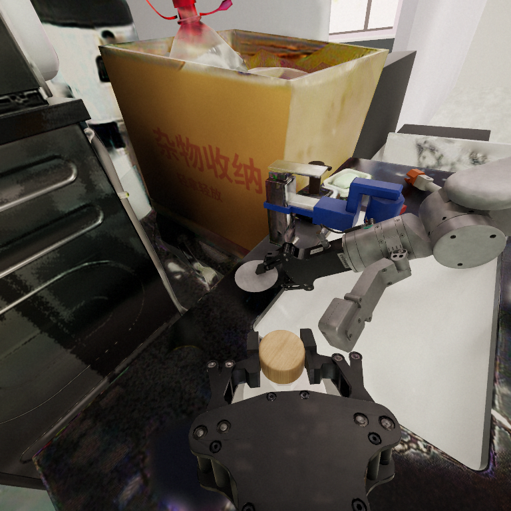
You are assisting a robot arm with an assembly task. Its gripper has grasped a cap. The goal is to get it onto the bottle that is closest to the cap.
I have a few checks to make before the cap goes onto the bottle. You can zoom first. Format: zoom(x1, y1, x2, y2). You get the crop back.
zoom(240, 320, 350, 430)
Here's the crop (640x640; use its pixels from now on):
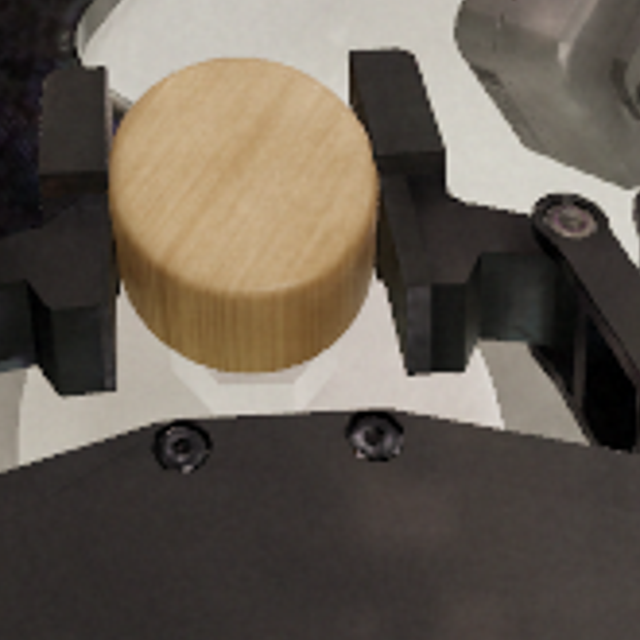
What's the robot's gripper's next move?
Tilt the cap's rear end 6° toward the camera, pivoting on its bottom. Shift the cap 7.0 mm away from the camera. Then guide it straight on.
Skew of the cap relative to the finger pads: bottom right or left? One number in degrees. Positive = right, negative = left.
0
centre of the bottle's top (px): x=250, y=293
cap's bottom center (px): x=243, y=246
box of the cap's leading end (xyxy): [116, 134, 373, 375]
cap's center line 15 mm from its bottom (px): x=241, y=172
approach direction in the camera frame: [0.10, 0.73, 0.67]
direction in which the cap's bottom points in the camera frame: [0.08, 0.80, 0.59]
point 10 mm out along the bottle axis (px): x=249, y=261
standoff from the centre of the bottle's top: 30.5 mm
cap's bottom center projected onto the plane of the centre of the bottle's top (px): x=249, y=348
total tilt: 6°
